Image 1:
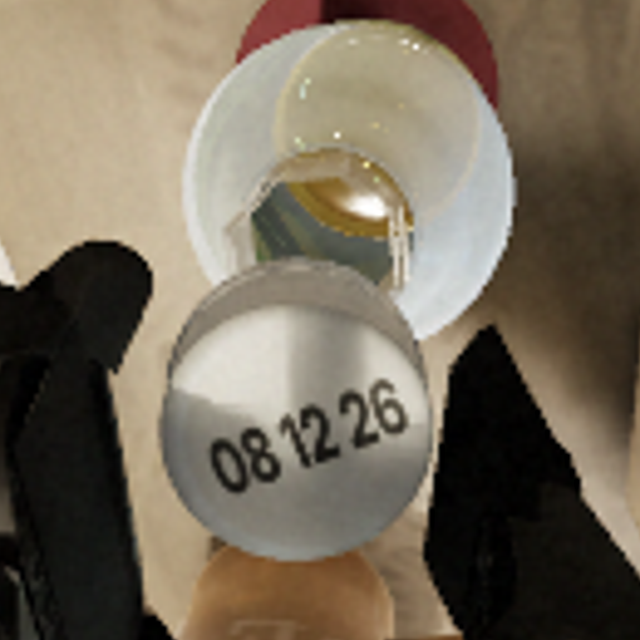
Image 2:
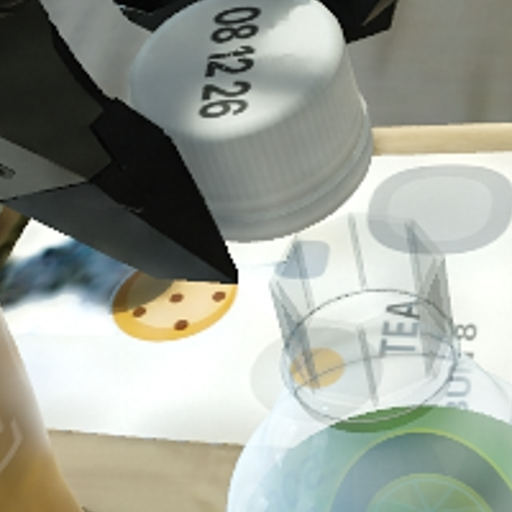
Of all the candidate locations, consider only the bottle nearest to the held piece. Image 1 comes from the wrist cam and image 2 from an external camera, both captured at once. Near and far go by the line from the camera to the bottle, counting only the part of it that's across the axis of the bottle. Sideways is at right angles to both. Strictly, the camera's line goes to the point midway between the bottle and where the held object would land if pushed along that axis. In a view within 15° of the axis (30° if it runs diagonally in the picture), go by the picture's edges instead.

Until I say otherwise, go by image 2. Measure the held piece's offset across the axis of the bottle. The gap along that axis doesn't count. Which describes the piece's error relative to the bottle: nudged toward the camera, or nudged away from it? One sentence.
It's nudged away from the camera.
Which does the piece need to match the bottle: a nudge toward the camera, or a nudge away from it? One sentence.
It needs a nudge toward the camera.
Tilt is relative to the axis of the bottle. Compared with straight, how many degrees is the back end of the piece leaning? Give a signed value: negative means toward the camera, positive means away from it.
-6°
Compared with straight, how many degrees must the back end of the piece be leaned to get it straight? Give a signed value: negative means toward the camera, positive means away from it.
+6°
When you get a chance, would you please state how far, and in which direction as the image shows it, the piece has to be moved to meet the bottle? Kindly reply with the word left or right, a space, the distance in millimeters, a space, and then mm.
right 9.5 mm
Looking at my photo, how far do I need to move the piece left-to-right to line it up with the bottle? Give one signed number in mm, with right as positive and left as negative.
+9.5 mm
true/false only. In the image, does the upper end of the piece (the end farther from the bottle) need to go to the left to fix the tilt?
false
